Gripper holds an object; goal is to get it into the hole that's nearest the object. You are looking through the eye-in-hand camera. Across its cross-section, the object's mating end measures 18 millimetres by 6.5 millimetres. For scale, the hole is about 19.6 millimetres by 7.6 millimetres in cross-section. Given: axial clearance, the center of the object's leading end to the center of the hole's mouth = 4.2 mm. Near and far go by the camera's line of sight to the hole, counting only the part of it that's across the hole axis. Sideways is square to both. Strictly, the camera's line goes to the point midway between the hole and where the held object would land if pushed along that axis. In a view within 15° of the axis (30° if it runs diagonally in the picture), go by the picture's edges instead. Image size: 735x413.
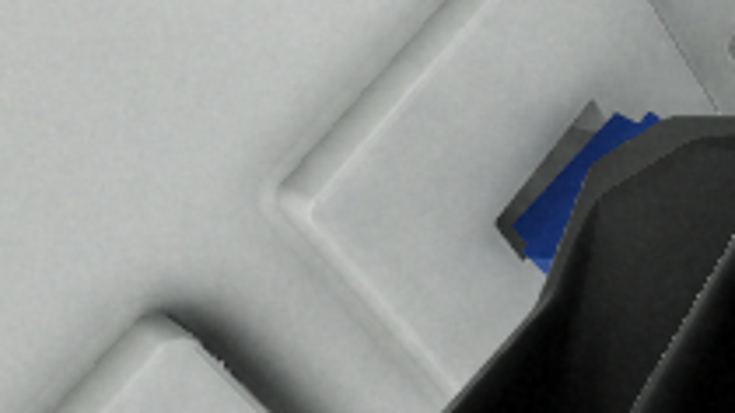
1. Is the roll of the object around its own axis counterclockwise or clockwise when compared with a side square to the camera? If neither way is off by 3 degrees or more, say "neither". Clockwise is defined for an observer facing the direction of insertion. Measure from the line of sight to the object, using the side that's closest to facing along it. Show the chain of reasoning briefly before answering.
Across its leading end, its midline runs from [528, 244] to [632, 129]
Square to the camera, that would run from [539, 253] to [622, 121]
So it's rolled about 11° clockwise
Answer: Clockwise
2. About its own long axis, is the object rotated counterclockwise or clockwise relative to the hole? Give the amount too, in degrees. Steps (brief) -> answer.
Across its leading end, its midline runs from [528, 244] to [632, 129]
Matched to the hole, that would run from [525, 241] to [635, 132]
So it's rolled about 3° counterclockwise
Answer: Counterclockwise, 3 degrees
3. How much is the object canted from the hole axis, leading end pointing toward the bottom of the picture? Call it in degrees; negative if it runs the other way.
-6
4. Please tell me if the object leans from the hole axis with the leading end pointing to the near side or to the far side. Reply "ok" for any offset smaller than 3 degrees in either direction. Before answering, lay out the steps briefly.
If it were straight, the object would be seen about 46° from end-on
It's seen about 26° from end-on
Its back end leans 46 - 26 = 20° to the near side, so its leading end points to the far side
Answer: Far side
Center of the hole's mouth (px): [559, 179]
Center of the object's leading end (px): [581, 186]
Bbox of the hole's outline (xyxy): [494, 97, 620, 263]
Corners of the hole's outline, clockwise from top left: [593, 97], [620, 137], [524, 263], [494, 223]
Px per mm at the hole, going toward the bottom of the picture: 8.6
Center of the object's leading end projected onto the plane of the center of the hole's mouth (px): [558, 177]
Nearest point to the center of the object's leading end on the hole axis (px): [583, 187]
